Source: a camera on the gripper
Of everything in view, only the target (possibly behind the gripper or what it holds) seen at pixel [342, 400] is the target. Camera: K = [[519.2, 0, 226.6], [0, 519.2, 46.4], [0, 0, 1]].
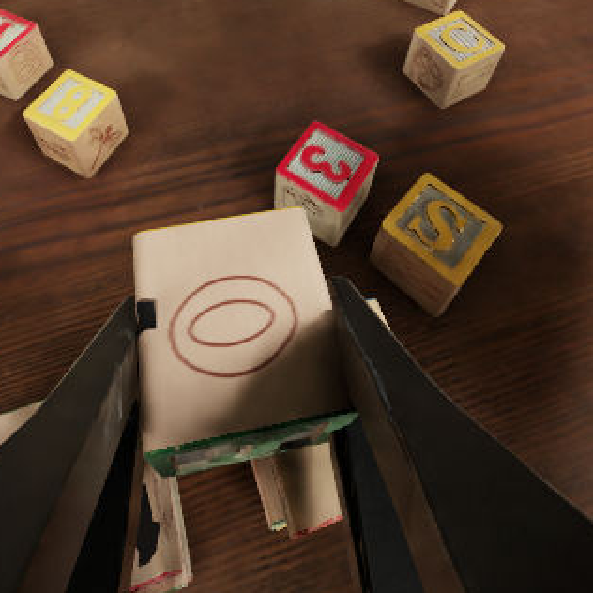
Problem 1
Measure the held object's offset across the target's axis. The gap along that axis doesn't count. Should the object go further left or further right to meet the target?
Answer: right
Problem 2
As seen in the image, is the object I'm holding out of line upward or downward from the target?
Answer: upward
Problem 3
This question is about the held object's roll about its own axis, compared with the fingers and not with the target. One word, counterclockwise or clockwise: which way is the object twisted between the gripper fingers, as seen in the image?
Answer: counterclockwise
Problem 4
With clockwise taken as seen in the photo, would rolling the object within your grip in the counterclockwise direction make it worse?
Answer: Yes
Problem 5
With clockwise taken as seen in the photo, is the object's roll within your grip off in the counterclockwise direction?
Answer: Yes
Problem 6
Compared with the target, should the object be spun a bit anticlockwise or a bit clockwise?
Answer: anticlockwise
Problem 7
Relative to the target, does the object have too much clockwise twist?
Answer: Yes.
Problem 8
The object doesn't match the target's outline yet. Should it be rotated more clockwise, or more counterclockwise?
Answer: It should be rotated more counterclockwise.
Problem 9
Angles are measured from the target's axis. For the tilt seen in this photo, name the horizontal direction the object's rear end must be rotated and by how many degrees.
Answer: Left, 3.0°
